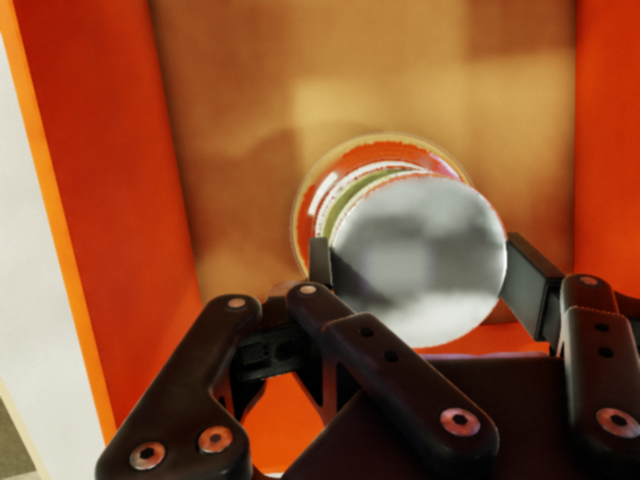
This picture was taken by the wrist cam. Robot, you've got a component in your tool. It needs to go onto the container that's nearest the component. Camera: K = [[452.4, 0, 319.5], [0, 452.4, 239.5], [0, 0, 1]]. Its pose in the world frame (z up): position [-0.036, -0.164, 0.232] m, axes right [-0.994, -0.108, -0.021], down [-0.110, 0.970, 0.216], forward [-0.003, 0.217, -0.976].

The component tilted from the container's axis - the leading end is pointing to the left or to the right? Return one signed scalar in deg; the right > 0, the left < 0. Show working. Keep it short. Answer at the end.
Leading end at (412, 256)
10 mm back along its center line: (417, 262)
If it were straight, that would be at (417, 263)
The difference has a component of 0.3 px to the right
At about 2.84 px/mm, that's 0.3 / 2.84 = 0.1 mm
Its rear end leans asin(0.1 / 10) = 1° that way, so its leading end points to the left
=> -1
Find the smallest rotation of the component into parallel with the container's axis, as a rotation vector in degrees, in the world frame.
[-2, 0, 0]
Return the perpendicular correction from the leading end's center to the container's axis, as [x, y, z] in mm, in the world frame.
[7.1, -3.4, 0.0]
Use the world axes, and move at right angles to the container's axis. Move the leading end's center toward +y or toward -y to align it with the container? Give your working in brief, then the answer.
Move to the right ≈ -6.7 mm, along [-0.99, -0.11, 0.00]
Move toward the bottom of the picture ≈ -4.1 mm, along [-0.11, 0.99, 0.00]
y: -6.7 × -0.11 + -4.1 × 0.99 = -3.3 mm
=> -y
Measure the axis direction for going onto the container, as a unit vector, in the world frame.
[0.00, 0.00, -1.00]
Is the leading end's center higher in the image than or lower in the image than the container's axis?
Lower
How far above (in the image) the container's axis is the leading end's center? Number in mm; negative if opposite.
-4.1
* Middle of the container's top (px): (393, 243)
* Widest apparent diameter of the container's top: 156 px
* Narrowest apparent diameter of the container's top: 148 px
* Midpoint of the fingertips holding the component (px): (411, 253)
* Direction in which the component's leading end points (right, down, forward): [0.01, -0.19, 0.98]
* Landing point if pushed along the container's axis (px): (411, 254)
